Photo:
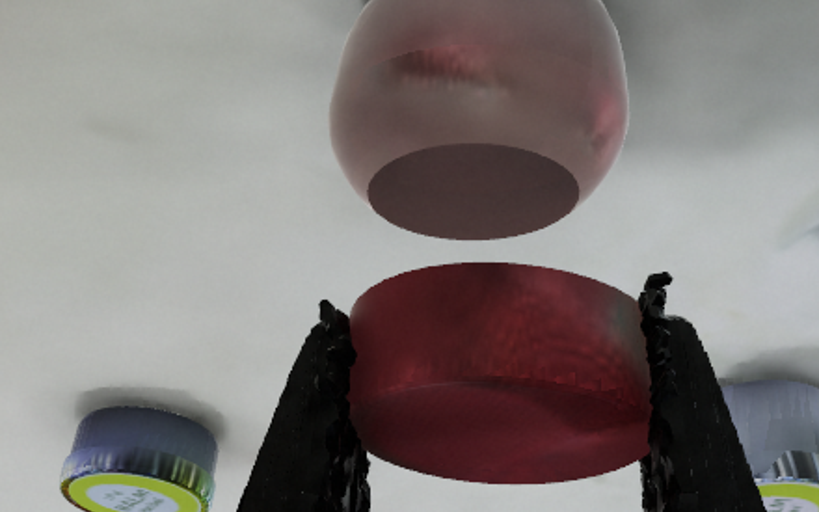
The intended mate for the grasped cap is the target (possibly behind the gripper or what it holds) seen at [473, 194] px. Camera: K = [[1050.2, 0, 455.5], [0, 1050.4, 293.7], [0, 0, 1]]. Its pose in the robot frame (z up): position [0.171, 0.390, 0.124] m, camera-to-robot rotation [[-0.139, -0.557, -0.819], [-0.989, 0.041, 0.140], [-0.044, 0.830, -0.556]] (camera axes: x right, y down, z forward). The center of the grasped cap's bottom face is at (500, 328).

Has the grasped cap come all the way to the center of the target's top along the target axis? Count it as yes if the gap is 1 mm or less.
no
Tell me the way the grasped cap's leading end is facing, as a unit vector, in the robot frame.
[0.07, -0.01, -1.00]
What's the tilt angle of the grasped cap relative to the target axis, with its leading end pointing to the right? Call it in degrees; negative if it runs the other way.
0
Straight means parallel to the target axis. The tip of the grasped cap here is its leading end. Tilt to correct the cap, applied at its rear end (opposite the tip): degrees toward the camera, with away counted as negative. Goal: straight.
4°
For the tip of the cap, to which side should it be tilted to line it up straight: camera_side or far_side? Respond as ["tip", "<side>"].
["tip", "far_side"]
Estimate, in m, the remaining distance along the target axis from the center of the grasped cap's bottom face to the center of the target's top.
0.0241 m
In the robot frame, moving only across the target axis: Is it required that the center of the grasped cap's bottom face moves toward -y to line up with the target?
no
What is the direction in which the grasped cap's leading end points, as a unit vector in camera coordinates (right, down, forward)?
[0.05, -0.87, 0.49]
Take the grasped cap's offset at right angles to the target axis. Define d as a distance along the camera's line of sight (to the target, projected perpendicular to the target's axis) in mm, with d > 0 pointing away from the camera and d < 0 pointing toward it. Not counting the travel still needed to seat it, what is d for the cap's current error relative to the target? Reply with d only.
-5.7
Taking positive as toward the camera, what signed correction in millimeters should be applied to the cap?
-5.7 mm
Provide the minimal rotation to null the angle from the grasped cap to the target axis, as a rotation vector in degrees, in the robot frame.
[1, 4, 0]
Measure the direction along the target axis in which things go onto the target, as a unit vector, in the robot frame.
[0.00, 0.00, -1.00]
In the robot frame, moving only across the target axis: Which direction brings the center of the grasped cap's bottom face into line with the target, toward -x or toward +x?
-x
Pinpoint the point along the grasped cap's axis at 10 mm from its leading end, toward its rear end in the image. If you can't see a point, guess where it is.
(498, 409)
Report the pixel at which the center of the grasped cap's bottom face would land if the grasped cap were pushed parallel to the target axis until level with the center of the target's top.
(504, 167)
